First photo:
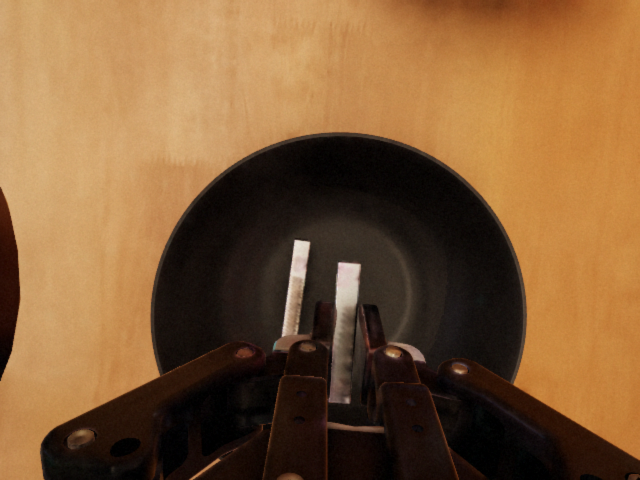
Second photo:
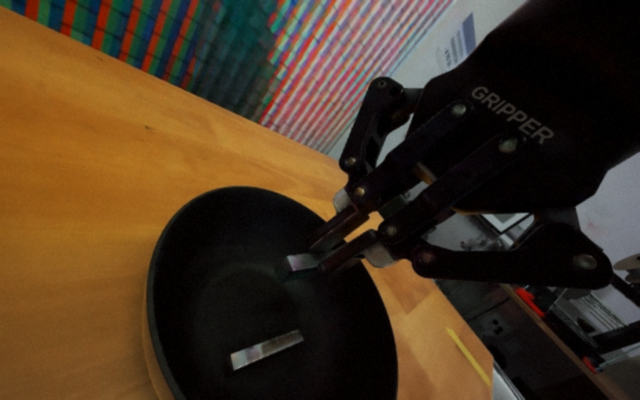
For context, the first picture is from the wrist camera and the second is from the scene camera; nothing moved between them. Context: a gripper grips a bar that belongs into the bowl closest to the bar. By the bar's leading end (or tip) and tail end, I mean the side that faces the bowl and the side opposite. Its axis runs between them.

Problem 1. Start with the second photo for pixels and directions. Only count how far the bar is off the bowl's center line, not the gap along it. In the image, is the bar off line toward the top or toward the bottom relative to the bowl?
Toward the top
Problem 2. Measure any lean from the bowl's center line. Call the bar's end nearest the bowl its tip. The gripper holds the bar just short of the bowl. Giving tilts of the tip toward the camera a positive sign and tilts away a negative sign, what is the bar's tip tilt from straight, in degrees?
-4.3°
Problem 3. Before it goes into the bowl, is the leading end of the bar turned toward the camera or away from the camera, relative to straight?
away
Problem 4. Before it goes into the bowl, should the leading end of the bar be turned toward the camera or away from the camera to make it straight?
toward
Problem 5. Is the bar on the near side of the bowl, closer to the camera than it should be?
Yes
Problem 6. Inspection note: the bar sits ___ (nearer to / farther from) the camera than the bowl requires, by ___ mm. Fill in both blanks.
Nearer to, 1.2 mm
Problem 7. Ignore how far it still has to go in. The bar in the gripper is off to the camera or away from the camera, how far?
To the camera, 1.2 mm.
